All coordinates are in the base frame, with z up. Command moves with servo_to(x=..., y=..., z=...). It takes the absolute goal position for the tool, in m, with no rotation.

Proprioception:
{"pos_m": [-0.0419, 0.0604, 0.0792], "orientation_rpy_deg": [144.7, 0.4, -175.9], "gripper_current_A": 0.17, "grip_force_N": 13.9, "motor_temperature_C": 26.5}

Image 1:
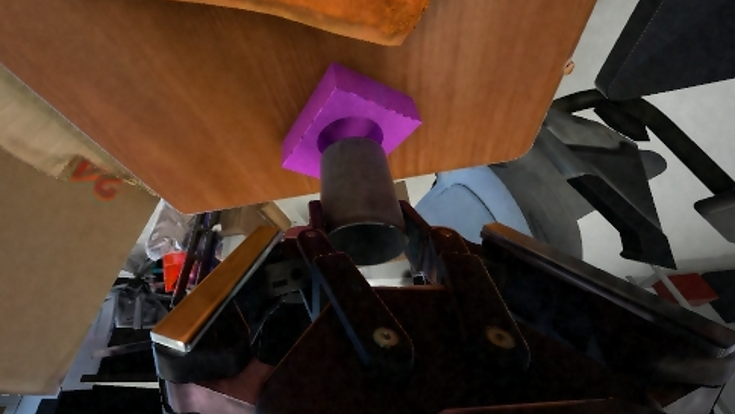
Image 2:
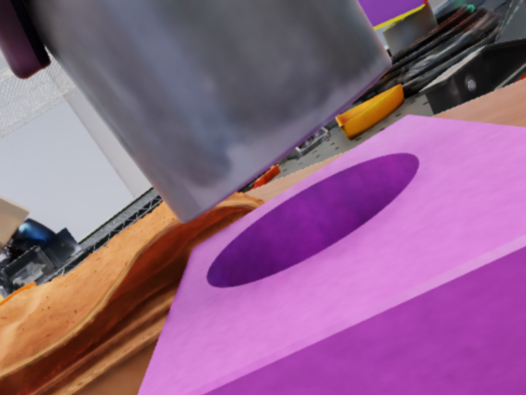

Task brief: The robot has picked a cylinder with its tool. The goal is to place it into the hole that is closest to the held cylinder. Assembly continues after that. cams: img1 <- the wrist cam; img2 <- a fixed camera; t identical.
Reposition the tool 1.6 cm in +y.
servo_to(x=-0.0419, y=0.0764, z=0.0792)
